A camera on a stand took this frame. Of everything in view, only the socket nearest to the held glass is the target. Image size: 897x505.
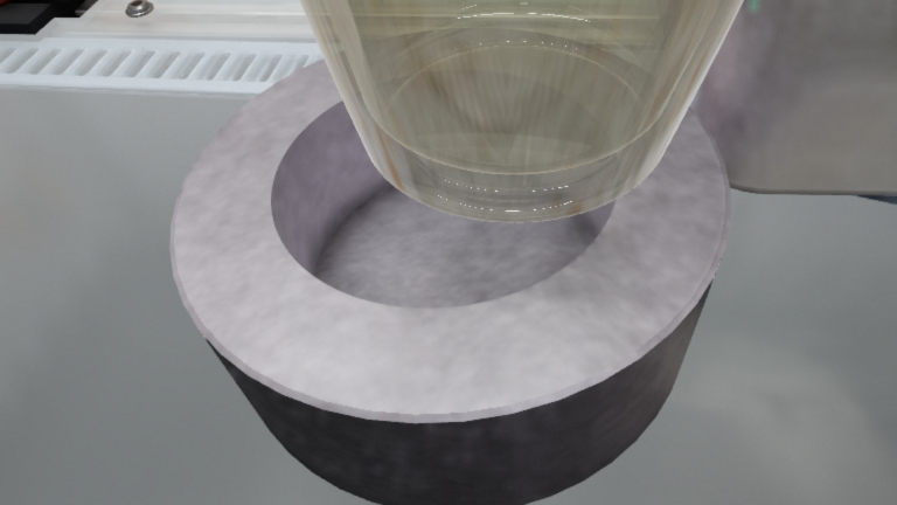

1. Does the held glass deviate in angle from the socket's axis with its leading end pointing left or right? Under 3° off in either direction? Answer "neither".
neither
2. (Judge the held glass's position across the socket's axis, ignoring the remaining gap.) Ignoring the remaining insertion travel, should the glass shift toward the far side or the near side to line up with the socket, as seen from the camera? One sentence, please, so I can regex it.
It should shift toward the far side.
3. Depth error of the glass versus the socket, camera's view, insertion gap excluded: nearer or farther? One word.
nearer
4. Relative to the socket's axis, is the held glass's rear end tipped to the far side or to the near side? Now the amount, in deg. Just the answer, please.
far side, 1°
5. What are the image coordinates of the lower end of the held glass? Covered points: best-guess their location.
(512, 119)
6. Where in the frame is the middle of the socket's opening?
(442, 167)
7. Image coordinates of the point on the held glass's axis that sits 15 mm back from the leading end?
(514, 43)
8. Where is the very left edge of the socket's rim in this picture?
(273, 181)
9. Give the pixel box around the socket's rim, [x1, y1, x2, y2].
[271, 69, 619, 308]
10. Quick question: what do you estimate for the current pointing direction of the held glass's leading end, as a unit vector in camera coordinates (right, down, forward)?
[0.06, 0.66, 0.75]
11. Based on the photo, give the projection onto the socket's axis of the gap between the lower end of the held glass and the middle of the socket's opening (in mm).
13.8 mm
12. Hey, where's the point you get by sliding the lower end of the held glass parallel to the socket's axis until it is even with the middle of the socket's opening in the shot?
(513, 176)
